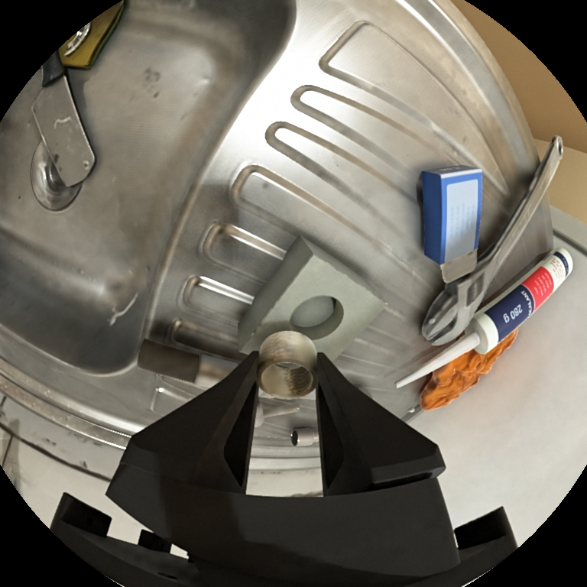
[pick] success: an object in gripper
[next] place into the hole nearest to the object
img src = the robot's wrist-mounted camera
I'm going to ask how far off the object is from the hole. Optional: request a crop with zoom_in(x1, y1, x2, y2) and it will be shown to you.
zoom_in(190, 230, 390, 430)
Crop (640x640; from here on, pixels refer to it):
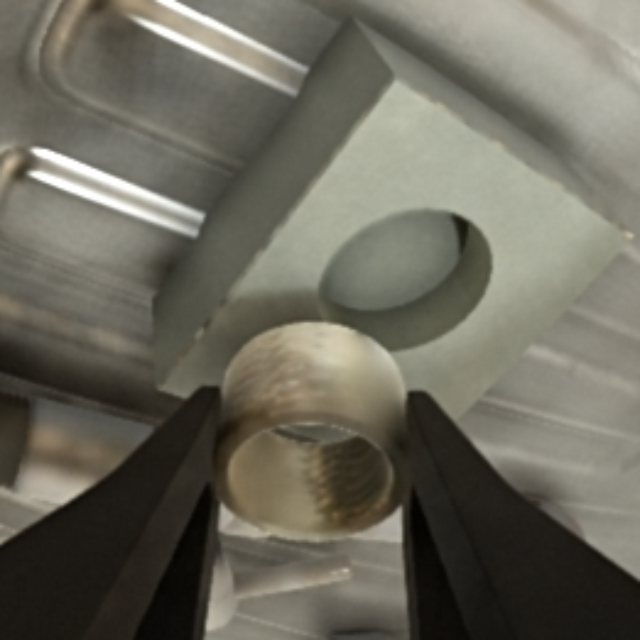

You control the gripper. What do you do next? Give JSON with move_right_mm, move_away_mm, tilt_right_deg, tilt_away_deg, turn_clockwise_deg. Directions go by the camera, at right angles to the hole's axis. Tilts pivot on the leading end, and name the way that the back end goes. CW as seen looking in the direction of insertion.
{"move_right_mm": 20.8, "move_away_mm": -4.7, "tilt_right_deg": 11, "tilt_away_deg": 9, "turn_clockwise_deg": 0}

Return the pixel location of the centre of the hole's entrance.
(407, 285)

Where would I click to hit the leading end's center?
(314, 391)

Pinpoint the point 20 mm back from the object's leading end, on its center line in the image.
(310, 482)

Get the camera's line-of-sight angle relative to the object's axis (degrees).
42°

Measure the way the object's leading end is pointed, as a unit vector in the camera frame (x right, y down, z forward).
[0.01, -0.46, 0.89]

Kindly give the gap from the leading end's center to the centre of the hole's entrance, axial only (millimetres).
11.4 mm

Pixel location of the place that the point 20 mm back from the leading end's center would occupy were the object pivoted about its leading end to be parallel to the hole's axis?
(341, 487)

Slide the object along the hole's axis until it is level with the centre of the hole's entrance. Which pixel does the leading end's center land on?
(301, 344)

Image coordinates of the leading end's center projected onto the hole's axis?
(428, 329)
